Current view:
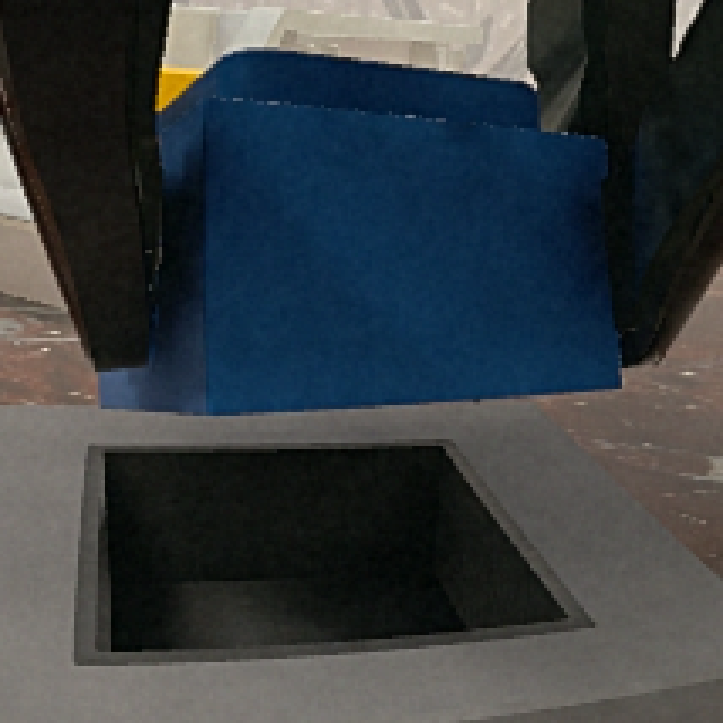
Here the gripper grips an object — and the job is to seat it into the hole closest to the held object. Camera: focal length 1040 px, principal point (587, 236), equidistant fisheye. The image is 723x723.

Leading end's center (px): (338, 402)
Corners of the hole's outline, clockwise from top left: (102, 450), (441, 445), (571, 619), (95, 652)
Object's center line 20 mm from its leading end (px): (329, 154)
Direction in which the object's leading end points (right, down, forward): [0.06, 0.99, -0.12]
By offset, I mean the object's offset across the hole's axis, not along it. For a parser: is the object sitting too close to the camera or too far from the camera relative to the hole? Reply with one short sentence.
It is too far from the camera.
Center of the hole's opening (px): (302, 530)
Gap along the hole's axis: 10.7 mm
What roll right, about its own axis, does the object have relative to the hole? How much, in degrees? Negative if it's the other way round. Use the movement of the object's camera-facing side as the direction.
+15
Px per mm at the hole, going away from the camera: 5.6
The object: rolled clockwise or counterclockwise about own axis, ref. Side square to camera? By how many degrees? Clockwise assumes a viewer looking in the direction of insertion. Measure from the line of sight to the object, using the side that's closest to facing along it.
Counterclockwise, 25°
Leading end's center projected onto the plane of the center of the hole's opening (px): (334, 523)
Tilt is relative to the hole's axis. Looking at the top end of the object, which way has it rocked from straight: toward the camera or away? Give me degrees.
Away from the camera, 19°
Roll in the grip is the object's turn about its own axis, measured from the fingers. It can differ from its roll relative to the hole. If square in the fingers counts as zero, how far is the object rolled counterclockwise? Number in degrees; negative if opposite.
+13
